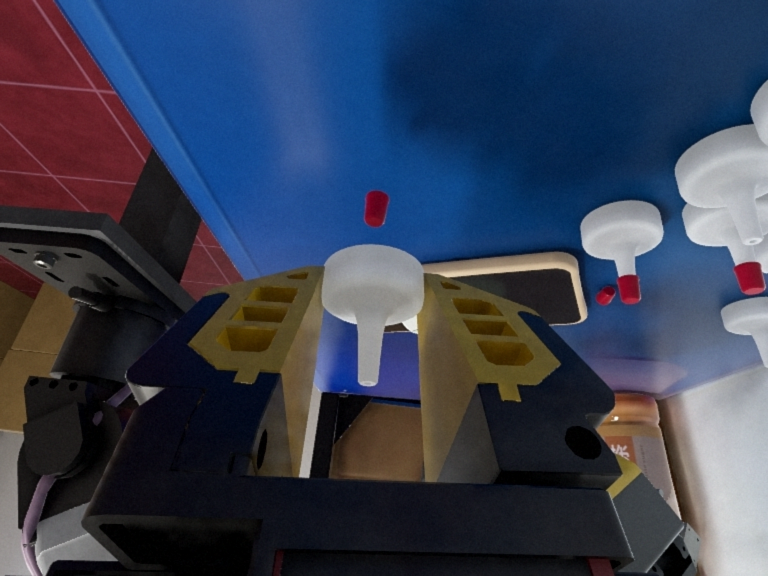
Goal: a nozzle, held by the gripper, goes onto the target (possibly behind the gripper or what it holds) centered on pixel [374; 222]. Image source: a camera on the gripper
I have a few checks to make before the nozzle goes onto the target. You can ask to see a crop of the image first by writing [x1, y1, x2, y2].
[290, 200, 490, 400]
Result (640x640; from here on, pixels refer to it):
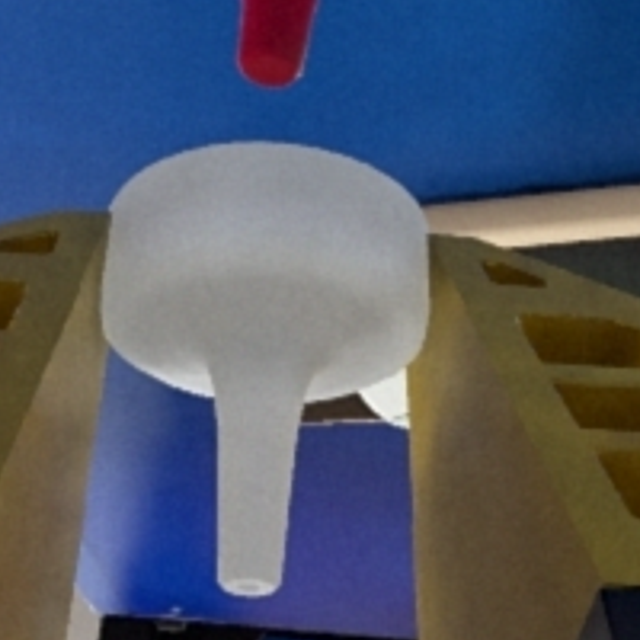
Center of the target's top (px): [269, 72]
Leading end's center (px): [268, 236]
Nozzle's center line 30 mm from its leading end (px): [252, 522]
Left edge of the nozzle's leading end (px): [106, 223]
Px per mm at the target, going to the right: 9.3

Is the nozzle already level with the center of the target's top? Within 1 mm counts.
No
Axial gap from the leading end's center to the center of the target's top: 2.08 cm
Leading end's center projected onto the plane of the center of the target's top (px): [290, 64]
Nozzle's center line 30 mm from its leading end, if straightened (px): [230, 529]

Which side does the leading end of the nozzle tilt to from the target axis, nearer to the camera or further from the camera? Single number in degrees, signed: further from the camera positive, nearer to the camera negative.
5

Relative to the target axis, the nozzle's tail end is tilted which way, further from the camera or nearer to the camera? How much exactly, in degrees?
Nearer, 5 degrees

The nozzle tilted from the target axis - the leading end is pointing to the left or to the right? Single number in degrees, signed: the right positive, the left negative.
-4

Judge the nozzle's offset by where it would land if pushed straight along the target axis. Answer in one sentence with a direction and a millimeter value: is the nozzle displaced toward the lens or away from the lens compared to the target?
It is displaced 2.0 mm toward the lens.

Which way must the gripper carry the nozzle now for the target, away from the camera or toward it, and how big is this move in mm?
Away from the camera, 2.0 mm.

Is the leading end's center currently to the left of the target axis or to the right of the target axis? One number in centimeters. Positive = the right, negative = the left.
0.21

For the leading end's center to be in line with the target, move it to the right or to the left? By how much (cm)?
Left, 0.21 cm
